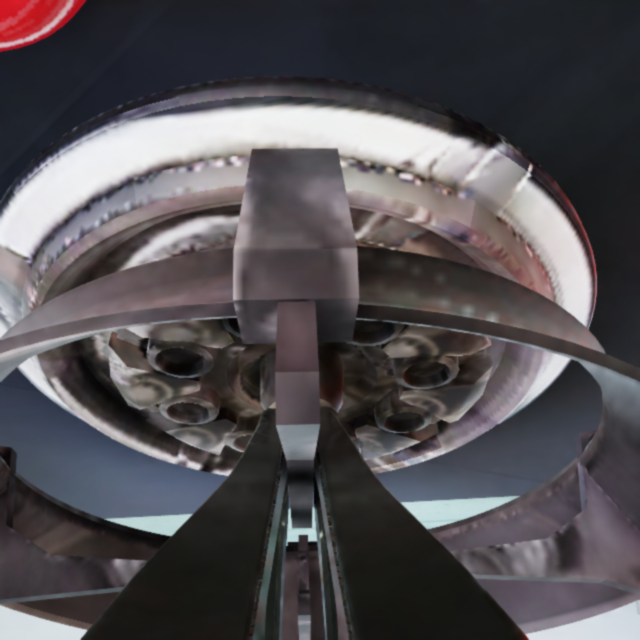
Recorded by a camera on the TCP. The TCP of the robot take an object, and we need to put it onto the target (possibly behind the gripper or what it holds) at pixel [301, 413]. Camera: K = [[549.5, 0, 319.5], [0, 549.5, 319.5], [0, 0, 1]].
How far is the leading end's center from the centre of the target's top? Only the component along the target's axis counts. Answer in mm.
12.1 mm

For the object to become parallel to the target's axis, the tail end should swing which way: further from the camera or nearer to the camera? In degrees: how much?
0.8° further

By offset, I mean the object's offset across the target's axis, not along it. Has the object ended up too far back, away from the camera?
No

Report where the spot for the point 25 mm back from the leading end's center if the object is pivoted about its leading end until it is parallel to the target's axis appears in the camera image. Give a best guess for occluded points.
[300, 506]

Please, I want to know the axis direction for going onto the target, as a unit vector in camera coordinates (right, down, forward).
[-0.01, -0.78, 0.62]

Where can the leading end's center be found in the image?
[301, 437]

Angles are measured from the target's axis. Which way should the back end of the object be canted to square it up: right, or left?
It should be canted left.

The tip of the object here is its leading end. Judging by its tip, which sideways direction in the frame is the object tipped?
Left
